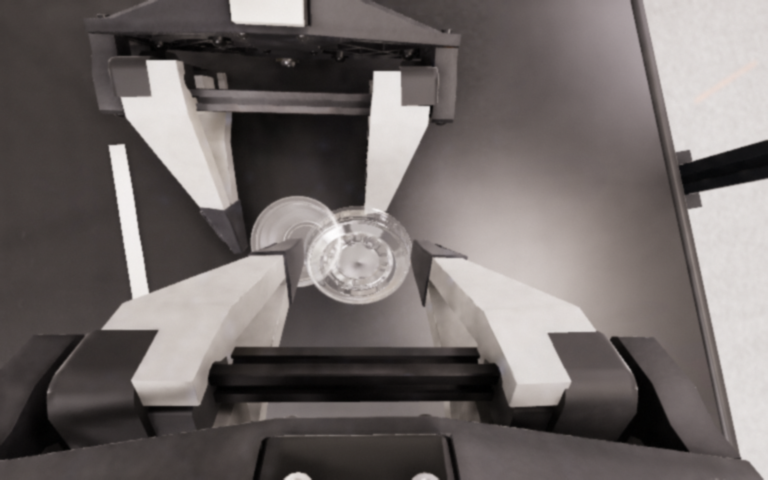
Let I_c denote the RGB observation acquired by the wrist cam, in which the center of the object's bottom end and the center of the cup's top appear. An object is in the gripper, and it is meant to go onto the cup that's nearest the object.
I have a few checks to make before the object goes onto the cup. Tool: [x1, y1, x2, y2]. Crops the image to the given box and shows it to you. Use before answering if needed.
[250, 120, 560, 430]
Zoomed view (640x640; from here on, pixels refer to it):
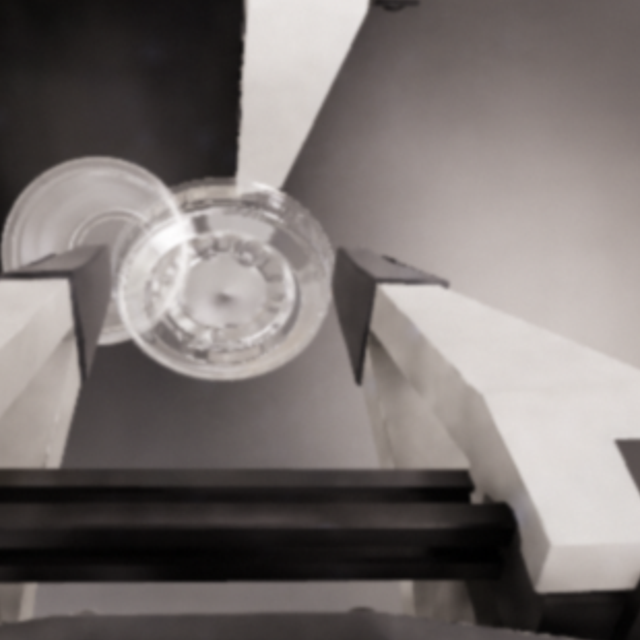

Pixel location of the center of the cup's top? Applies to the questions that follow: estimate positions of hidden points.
(96, 250)

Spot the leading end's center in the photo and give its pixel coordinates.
(223, 280)

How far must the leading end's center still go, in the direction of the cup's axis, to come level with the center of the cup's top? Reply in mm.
Unclear when looking along the axis: roughly 8 to 28 mm. A side view would settle it.

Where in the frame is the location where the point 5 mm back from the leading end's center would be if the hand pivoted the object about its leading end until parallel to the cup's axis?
(223, 280)

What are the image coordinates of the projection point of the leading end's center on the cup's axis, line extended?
(83, 246)

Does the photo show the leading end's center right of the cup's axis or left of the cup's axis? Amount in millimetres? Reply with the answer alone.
right, 29 mm

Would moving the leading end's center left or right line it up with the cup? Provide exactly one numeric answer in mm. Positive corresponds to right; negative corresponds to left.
-29

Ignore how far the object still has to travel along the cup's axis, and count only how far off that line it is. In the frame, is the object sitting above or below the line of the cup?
Below

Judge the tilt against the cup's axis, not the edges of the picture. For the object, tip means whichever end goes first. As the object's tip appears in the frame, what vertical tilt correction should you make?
Tip tilted down
